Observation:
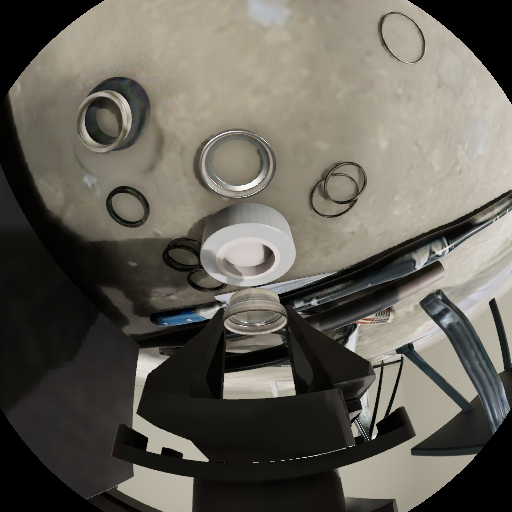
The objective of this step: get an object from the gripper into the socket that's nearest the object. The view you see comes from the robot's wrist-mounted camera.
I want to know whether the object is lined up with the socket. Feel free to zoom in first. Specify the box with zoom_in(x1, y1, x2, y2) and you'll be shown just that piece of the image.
zoom_in(180, 210, 330, 360)
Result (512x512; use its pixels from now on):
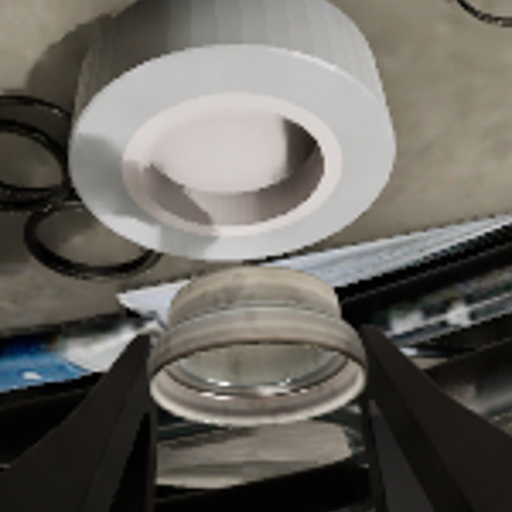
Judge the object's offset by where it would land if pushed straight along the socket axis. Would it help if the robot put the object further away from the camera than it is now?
No
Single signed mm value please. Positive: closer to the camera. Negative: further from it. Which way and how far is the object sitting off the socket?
-5.0
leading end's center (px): (253, 309)
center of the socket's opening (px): (232, 173)
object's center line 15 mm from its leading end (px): (257, 377)
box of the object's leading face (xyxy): [168, 263, 337, 346]
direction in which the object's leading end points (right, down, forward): [-0.05, -0.75, 0.66]
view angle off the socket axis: 50 degrees
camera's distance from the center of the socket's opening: 15.4 cm
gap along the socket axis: 31.5 mm
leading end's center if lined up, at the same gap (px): (239, 298)
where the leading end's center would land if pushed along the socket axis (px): (245, 186)
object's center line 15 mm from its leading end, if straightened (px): (258, 378)
